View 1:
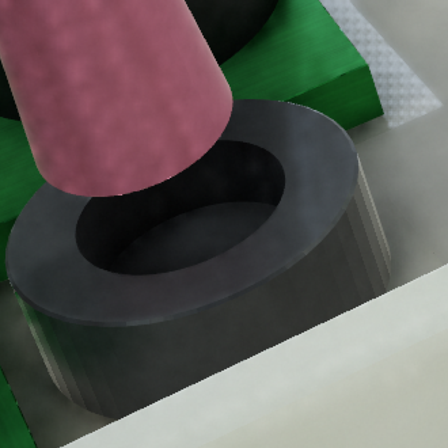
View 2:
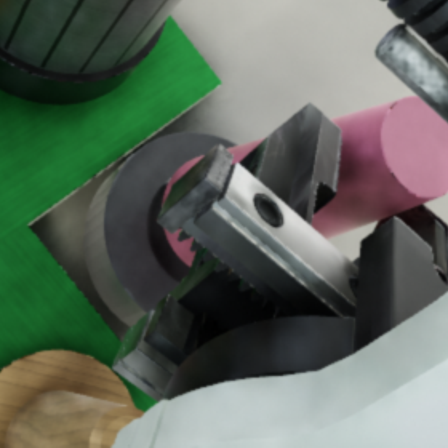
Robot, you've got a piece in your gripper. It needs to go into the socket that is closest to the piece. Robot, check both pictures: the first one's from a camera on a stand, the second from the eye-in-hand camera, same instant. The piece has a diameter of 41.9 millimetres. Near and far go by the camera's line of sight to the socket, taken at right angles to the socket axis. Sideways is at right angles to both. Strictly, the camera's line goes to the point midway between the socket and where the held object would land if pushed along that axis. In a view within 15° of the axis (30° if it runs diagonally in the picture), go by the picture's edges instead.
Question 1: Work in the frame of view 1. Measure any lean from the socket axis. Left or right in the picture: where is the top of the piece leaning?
Left
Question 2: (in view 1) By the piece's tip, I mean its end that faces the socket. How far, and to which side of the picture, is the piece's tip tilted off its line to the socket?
2° to the right
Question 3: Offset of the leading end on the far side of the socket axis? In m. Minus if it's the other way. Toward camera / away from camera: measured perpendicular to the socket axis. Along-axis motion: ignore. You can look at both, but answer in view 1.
0.0025
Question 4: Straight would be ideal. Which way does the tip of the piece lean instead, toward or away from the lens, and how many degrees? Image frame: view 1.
Away from the lens, 5°
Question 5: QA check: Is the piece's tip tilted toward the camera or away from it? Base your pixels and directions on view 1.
The tip is tilted 5° away from the camera.
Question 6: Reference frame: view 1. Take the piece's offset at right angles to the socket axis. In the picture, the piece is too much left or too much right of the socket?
Too much left
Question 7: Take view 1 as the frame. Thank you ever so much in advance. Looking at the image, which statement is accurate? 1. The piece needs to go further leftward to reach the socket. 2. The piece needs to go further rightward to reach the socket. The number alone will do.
2
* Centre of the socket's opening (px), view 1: (179, 205)
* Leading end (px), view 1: (133, 127)
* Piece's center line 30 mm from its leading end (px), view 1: (84, 11)
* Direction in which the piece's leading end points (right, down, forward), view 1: [0.27, 0.72, 0.64]
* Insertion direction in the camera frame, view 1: [0.26, 0.78, 0.57]
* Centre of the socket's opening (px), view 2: (205, 229)
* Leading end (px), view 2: (218, 215)
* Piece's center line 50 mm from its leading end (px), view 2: (296, 188)
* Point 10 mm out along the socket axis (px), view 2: (216, 223)
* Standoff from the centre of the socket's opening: 0.0199 m
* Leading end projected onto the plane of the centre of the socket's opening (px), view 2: (195, 227)
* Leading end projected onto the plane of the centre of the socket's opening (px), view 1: (163, 205)
